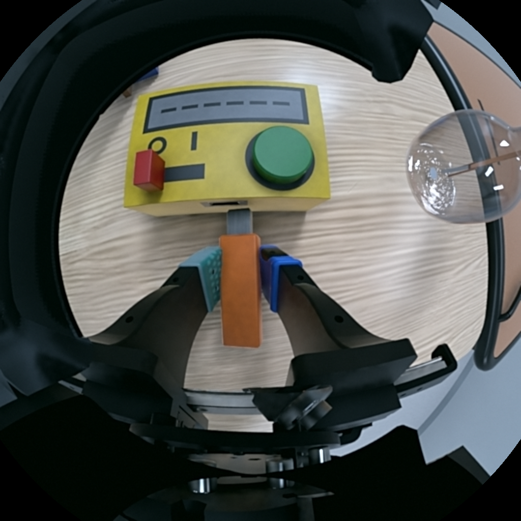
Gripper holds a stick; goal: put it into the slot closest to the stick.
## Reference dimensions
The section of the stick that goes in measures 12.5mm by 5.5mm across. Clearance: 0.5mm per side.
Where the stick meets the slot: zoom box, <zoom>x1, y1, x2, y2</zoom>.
<zoom>170, 160, 300, 290</zoom>
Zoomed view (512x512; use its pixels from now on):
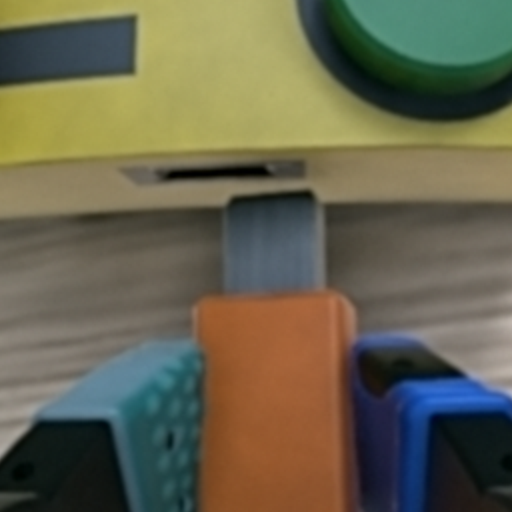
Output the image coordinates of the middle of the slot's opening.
(215,173)
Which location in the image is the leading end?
(274,195)
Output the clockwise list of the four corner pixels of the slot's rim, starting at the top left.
(156,170), (269,165), (271,175), (165,180)
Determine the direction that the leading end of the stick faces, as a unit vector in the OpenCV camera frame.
[-0.02, -1.00, 0.04]
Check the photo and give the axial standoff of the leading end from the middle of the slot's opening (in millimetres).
3.0 mm
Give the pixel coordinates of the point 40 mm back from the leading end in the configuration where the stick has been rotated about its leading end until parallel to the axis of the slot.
(282,490)
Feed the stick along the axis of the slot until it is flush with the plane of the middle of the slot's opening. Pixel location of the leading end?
(273,173)
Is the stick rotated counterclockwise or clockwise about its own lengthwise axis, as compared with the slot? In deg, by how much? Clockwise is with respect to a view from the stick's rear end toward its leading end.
counterclockwise, 14°
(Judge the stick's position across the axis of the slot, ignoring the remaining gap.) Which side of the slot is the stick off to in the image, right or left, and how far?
Right, 7.8 mm
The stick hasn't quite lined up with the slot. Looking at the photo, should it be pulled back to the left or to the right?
It should be pulled back to the left.
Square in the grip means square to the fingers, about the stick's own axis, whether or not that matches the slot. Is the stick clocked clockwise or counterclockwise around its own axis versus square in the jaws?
counterclockwise
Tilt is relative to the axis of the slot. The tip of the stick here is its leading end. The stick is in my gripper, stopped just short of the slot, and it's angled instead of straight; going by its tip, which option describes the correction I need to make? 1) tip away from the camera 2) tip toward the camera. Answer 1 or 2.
2
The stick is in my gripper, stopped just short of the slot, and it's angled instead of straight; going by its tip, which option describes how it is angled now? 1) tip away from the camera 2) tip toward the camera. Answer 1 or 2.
1
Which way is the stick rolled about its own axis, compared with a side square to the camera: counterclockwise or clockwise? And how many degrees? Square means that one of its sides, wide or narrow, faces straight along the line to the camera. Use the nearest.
counterclockwise, 16°
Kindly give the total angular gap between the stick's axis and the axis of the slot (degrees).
7°
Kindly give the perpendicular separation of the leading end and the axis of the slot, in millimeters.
7.9 mm
